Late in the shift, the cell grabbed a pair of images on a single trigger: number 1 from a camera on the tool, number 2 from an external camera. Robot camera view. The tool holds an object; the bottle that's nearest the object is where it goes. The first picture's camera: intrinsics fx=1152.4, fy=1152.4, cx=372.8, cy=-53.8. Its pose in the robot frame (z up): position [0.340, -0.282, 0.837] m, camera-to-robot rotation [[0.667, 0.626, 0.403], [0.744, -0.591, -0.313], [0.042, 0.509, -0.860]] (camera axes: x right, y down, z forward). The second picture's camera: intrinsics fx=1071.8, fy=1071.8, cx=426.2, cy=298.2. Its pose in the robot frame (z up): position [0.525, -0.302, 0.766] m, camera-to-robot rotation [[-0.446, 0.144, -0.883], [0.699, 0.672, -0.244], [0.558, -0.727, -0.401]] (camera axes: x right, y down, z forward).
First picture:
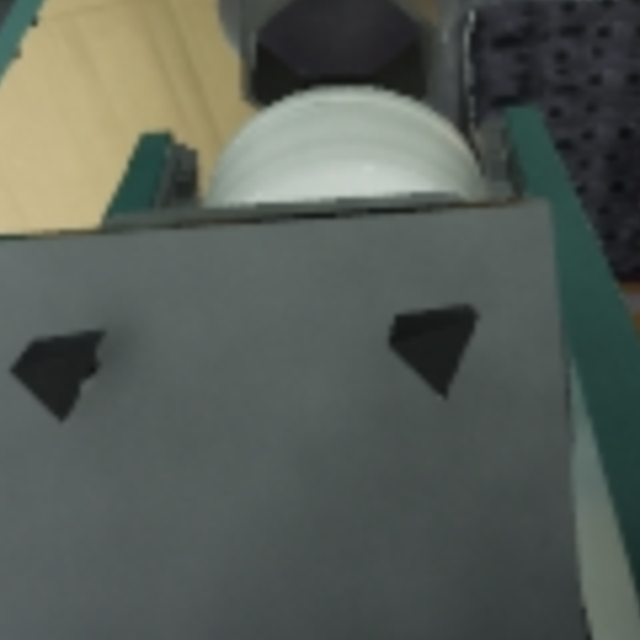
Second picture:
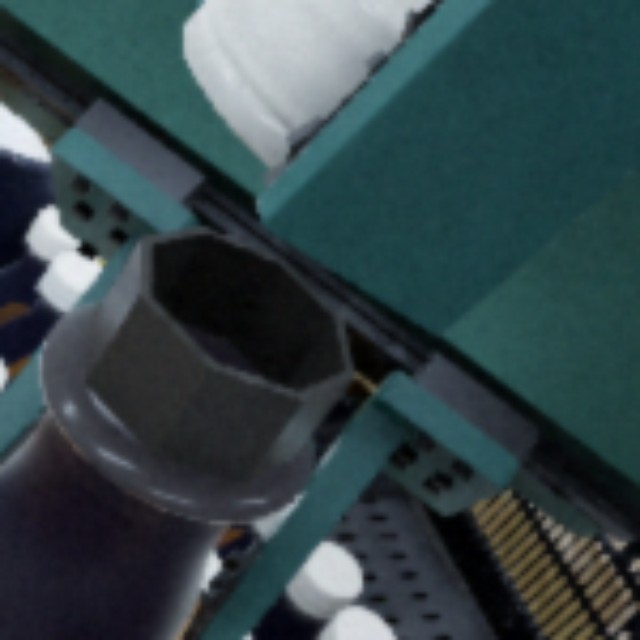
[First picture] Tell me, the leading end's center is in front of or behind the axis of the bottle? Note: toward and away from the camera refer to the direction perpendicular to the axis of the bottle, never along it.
Behind
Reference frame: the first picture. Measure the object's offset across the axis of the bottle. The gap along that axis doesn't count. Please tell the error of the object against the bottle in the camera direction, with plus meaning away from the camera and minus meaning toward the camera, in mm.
+5 mm
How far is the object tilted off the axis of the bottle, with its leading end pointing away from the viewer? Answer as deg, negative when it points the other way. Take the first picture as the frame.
10
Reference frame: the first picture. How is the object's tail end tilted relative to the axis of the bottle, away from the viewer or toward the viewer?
Toward
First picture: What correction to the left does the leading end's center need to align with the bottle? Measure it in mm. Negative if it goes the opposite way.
0
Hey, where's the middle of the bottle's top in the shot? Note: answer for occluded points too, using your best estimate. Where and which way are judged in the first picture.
[341, 66]
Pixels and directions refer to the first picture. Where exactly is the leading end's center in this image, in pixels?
[346, 207]
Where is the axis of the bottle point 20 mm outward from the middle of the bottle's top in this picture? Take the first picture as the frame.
[344, 156]
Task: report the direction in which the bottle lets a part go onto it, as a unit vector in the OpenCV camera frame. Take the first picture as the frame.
[-0.04, -0.51, 0.86]
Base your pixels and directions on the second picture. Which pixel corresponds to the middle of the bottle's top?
[251, 307]
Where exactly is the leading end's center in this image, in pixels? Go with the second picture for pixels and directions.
[313, 139]
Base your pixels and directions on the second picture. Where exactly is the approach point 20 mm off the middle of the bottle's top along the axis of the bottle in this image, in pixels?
[335, 184]
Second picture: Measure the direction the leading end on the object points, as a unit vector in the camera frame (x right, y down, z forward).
[-0.68, 0.66, 0.31]
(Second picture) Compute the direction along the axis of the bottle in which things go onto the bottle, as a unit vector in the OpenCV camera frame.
[-0.56, 0.73, 0.40]
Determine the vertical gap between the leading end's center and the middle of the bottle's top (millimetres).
24
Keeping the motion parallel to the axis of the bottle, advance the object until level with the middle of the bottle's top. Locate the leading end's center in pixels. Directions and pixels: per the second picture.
[212, 293]
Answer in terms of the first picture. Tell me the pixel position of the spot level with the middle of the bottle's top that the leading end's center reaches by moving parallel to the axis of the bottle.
[342, 95]
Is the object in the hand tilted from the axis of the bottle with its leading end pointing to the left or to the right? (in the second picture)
Left
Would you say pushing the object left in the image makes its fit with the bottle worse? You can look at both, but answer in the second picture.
Yes
